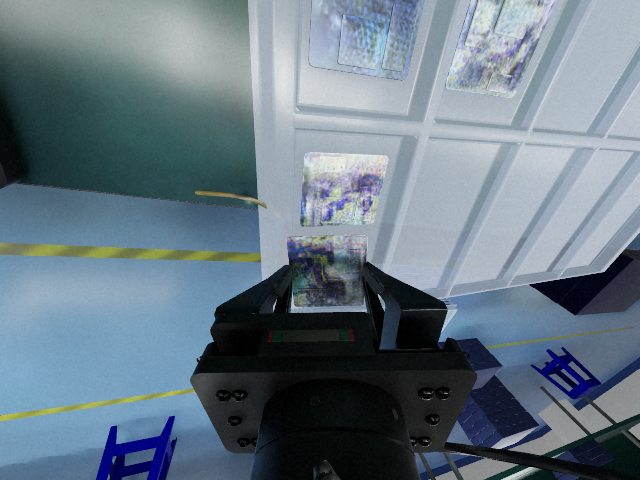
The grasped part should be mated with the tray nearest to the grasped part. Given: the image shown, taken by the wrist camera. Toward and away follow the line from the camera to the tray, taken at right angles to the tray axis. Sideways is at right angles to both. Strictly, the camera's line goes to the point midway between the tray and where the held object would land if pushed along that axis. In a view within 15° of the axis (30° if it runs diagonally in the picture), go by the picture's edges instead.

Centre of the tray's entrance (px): [343, 244]
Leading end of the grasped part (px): [327, 273]
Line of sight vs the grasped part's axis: 36.1°
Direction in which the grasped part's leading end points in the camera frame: [0.02, -0.47, 0.88]
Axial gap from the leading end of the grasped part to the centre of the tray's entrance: 17.7 mm
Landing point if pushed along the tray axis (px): [321, 260]
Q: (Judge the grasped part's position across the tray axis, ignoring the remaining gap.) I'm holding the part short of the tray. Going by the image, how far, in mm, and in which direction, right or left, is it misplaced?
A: 22.4 mm, left
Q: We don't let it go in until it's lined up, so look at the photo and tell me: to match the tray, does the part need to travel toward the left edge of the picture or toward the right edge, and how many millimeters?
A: Toward the right edge, 22.4 mm
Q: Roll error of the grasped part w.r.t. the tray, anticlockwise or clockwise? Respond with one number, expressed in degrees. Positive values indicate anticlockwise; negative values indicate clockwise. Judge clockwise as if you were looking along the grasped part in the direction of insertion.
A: 6.9
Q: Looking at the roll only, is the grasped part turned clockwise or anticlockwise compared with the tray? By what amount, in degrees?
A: Anticlockwise, 6.9°
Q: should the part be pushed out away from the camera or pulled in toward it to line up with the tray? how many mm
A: pulled in toward the camera, 3.4 mm
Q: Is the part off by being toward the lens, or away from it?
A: Away from the lens, 3.4 mm.
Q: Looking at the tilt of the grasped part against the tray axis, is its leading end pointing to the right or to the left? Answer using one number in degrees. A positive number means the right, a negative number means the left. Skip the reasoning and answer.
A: 13.0
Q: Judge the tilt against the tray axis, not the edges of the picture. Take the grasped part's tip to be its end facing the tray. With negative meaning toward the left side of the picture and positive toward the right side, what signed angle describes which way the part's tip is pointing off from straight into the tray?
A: +13.0°
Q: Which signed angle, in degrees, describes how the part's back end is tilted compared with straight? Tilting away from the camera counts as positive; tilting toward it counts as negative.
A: -11.1°
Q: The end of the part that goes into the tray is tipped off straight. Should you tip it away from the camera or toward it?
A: toward
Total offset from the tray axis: 22.6 mm
